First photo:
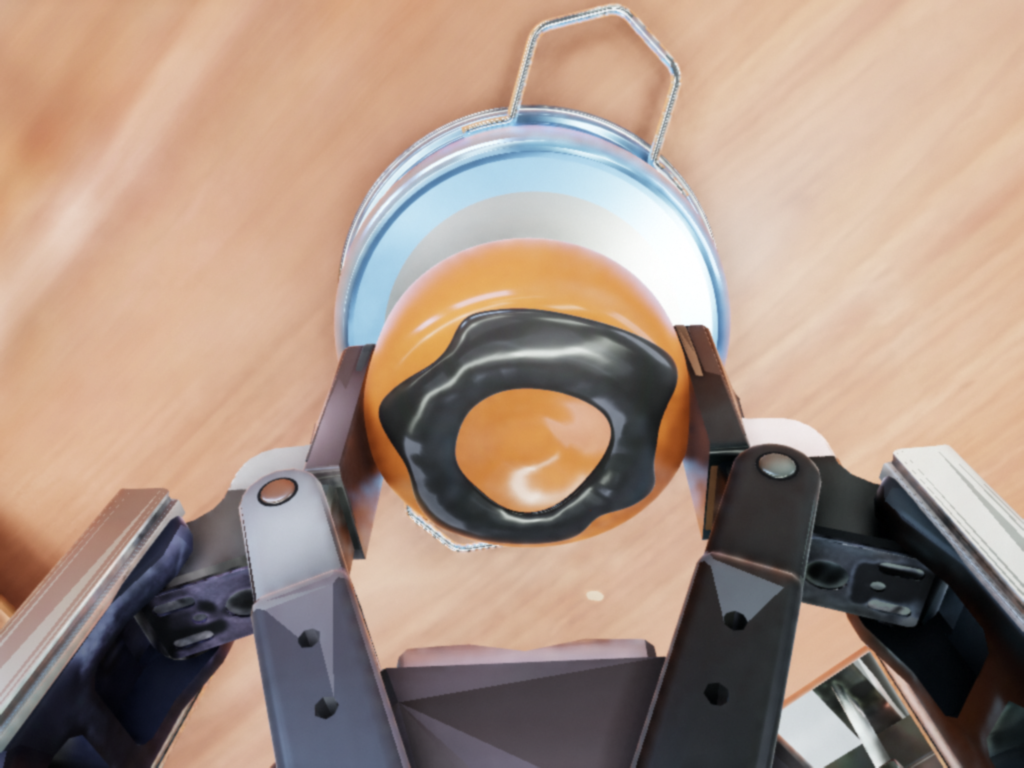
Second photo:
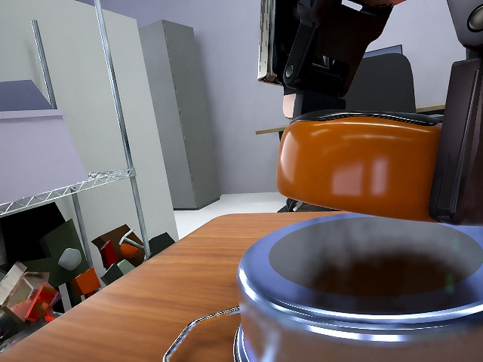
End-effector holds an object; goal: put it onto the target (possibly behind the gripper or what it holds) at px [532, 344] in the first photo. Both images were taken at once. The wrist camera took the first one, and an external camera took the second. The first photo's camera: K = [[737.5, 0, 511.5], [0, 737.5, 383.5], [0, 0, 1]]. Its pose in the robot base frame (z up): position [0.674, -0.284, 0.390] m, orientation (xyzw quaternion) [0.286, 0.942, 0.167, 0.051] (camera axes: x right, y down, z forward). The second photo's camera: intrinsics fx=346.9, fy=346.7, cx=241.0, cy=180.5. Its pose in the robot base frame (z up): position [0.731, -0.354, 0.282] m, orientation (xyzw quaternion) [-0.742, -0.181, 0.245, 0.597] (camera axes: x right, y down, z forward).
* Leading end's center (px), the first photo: (527, 367)
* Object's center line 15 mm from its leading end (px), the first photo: (527, 413)
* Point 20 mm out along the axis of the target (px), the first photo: (535, 374)
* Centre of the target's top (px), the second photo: (365, 246)
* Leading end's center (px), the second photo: (365, 204)
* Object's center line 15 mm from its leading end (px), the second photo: (371, 158)
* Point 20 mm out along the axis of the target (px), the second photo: (360, 188)
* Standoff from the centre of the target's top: 14.8 mm
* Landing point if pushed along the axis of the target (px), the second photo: (369, 247)
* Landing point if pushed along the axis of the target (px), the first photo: (526, 345)
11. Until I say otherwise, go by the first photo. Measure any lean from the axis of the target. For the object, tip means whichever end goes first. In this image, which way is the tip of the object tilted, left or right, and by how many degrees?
Right, 2 degrees
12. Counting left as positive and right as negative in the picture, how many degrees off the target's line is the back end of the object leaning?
2°
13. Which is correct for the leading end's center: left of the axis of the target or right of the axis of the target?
Left
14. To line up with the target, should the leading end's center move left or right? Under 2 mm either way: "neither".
neither
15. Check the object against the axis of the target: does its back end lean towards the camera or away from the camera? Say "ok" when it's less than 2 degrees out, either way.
Away
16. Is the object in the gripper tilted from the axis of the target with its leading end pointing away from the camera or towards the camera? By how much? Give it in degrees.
16 degrees towards
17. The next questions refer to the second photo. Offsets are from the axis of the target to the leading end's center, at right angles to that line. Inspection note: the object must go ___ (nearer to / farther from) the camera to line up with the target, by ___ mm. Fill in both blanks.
Farther from, 0.9 mm
